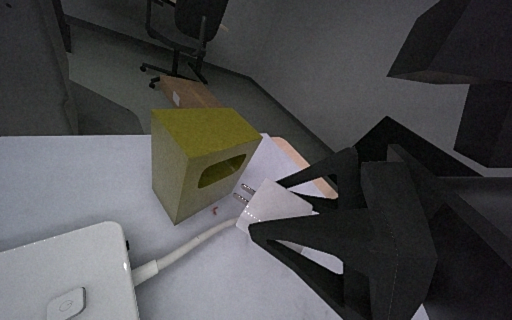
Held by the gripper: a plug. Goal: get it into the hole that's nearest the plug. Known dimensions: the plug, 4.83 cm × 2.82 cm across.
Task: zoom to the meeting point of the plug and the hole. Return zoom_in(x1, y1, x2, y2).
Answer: zoom_in(180, 150, 310, 280)
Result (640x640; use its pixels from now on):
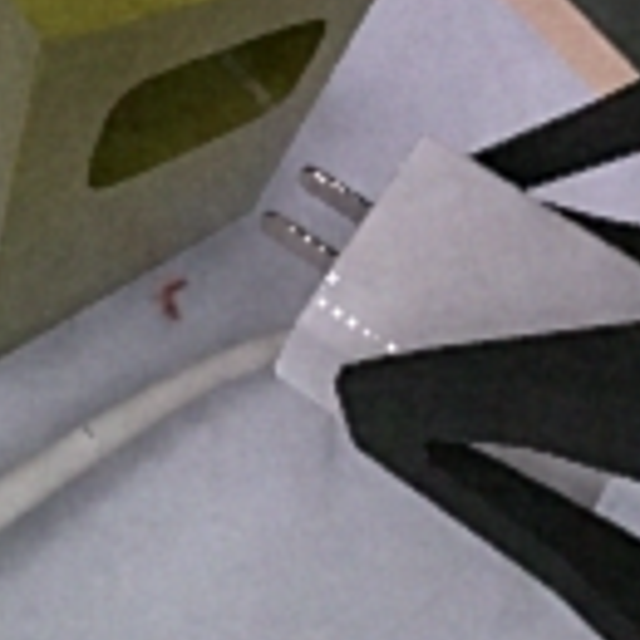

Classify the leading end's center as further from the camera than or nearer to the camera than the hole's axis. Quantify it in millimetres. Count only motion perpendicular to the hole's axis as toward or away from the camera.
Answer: Can't tell exactly from this view: somewhere between 4.0 mm nearer and 6.0 mm further. I'd look again from closer, or from another side.

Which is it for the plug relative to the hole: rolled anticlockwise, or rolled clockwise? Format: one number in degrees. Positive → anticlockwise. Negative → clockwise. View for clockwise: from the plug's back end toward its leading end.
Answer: +5.8

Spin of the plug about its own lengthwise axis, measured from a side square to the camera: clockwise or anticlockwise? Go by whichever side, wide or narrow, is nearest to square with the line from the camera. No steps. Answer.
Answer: clockwise

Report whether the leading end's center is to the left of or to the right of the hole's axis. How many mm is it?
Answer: left, 2.2 mm

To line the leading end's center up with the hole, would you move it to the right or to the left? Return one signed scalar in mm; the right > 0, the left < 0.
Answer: +2.2

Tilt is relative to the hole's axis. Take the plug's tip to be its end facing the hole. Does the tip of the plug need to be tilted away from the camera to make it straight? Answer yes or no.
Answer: yes

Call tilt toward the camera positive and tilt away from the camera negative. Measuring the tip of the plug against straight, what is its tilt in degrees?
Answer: +4.8°

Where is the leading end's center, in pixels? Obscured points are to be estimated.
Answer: [281, 193]

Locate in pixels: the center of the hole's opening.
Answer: [217, 99]

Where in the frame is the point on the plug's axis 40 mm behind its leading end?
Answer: [470, 318]

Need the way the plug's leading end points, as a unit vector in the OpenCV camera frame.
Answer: [-0.84, -0.51, 0.16]

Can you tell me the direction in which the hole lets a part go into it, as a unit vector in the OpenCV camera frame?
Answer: [-0.66, -0.68, 0.31]

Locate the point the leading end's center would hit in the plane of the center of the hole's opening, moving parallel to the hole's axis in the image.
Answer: [212, 111]
